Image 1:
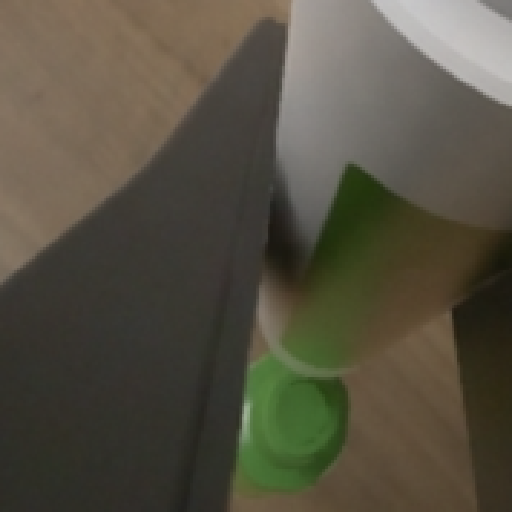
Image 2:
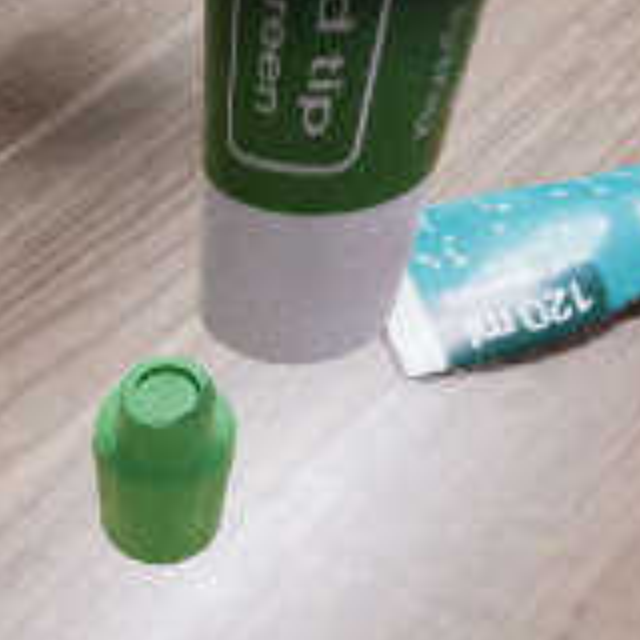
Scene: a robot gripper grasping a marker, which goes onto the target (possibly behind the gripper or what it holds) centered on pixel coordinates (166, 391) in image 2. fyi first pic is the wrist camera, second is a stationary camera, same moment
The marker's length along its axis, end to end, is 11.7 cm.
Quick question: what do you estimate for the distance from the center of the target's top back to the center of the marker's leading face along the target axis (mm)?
12.5 mm
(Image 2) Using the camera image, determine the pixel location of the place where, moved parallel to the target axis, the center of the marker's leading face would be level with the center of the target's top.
(270, 388)
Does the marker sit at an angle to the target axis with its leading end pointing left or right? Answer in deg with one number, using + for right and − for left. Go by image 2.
4
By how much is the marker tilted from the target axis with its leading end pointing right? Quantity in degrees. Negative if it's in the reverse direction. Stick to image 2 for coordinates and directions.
4
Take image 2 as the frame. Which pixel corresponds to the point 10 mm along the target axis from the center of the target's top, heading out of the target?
(170, 326)
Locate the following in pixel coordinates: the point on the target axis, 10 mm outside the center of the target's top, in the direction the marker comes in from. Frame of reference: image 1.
(321, 403)
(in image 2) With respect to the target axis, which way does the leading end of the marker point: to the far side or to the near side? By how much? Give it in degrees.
Near side, 8°
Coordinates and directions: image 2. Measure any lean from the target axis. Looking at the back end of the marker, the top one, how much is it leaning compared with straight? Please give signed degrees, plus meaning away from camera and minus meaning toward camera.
+8°
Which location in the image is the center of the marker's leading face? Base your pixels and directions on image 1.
(327, 298)
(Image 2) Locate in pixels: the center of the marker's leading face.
(292, 303)
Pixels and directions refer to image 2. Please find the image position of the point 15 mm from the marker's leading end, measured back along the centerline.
(319, 132)
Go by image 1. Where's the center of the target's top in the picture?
(302, 411)
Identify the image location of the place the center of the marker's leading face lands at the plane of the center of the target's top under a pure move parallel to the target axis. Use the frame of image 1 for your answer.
(305, 316)
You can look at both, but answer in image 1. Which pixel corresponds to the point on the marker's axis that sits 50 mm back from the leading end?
(387, 198)
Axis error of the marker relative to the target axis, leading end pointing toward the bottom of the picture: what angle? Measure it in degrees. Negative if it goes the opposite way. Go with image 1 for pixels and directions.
-3
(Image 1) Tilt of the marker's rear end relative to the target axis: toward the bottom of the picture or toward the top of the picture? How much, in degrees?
Down, 3°
